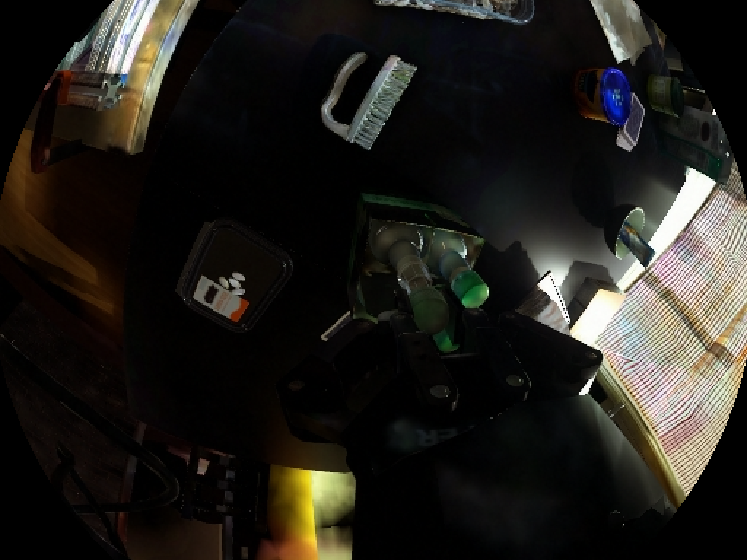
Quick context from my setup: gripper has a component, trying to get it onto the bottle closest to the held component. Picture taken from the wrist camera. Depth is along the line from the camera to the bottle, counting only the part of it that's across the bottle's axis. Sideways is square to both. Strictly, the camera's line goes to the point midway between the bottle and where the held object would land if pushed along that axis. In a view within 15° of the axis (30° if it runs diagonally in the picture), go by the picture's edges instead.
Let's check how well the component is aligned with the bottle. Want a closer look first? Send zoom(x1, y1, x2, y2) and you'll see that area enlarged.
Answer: zoom(320, 230, 470, 380)
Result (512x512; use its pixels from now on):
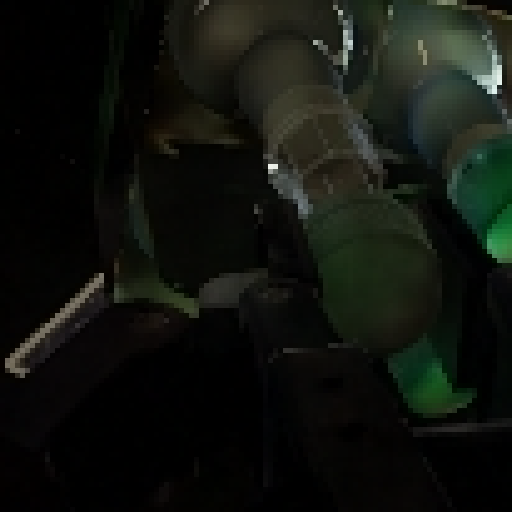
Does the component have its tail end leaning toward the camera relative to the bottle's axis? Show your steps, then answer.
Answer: If it were straight, the component would be seen about 45° from end-on
It's seen about 28° from end-on
Its tail end leans 45 - 28 = 17° toward the camera, so its leading end points away from the camera
=> yes
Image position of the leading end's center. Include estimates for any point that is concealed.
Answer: (356, 250)
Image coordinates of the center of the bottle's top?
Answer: (339, 190)
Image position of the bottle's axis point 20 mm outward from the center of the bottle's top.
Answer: (369, 253)
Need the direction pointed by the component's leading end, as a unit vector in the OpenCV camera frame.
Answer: [-0.01, -0.34, 0.94]
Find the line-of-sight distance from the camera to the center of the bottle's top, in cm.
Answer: 18.4 cm
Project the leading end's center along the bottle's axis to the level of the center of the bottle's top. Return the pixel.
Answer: (329, 194)
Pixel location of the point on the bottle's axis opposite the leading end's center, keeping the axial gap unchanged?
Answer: (366, 245)
